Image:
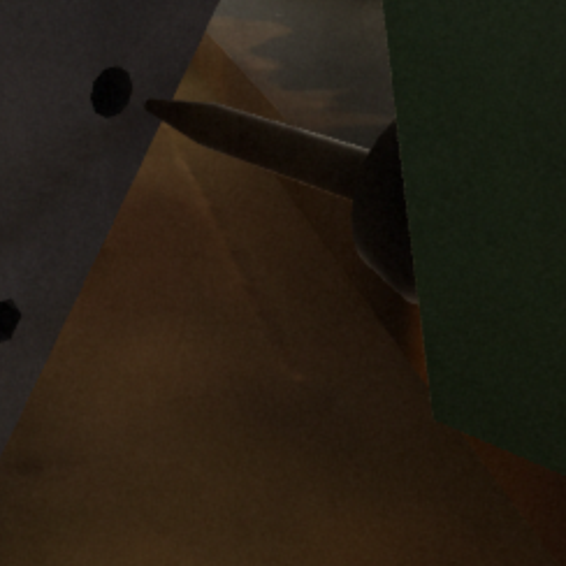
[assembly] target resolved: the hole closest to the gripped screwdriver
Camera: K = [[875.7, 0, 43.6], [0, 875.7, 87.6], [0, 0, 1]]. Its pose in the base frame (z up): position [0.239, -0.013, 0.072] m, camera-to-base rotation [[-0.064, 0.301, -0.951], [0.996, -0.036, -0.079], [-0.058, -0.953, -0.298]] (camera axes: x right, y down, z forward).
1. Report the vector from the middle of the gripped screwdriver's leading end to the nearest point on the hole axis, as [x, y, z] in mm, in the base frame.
[3.5, -4.5, 2.9]
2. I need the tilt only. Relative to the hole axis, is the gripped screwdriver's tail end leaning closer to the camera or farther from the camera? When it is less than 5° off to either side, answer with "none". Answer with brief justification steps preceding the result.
Leading end at [149, 105]
30 mm back along its center line: [323, 164]
If it were straight, that would be at [324, 166]
The difference has a component of 1.7 px closer to the camera
At about 5.35 px/mm, that's 1.7 / 5.35 = 0.3 mm
Its tail end leans asin(0.3 / 30) = 1° that way, so its leading end points farther from the camera
Final answer: none
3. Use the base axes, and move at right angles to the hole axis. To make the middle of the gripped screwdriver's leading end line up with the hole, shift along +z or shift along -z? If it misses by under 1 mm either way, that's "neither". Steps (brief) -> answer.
Move down in the image ≈ 0.0 mm, along [0.28, -0.37, -0.89]
Move farther from the camera ≈ -6.4 mm, along [-0.54, 0.70, -0.46]
z: 0.0 × -0.89 + -6.4 × -0.46 = 2.9 mm
Final answer: +z
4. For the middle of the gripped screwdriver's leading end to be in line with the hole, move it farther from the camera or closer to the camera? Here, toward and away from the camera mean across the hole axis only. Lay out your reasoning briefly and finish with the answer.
Leading end at [149, 105], hole at [111, 92]
Gap along the axis ≈ 1.2 mm
Pushed straight in, it lands at [144, 103]
Its miss has a component of 34.2 px farther from the camera
Scale that way ≈ 5.35 px/mm
Offset = 34.2 / 5.35 = 6.4 mm
Final answer: closer
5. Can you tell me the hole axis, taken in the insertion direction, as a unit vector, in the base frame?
[-0.79, -0.61, 0.00]
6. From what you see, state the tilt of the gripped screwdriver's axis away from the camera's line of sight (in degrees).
43°
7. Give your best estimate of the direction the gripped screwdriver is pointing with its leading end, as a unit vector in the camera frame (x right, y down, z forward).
[-0.55, -0.21, 0.81]
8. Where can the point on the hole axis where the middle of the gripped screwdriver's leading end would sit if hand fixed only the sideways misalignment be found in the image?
[117, 94]
